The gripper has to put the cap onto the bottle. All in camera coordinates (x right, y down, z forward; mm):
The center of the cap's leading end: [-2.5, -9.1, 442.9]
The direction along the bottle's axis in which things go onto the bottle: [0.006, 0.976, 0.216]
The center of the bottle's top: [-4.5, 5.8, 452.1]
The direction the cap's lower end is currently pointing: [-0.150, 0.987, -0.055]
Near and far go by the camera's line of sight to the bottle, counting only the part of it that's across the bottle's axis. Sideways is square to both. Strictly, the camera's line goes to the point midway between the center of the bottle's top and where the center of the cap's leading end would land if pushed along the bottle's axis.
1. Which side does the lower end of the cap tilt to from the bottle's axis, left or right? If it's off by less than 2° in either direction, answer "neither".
left

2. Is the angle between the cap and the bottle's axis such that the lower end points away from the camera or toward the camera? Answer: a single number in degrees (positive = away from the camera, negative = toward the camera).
-16

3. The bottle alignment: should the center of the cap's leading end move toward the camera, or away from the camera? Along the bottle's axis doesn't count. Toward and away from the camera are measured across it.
away

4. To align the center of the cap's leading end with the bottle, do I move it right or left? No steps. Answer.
left
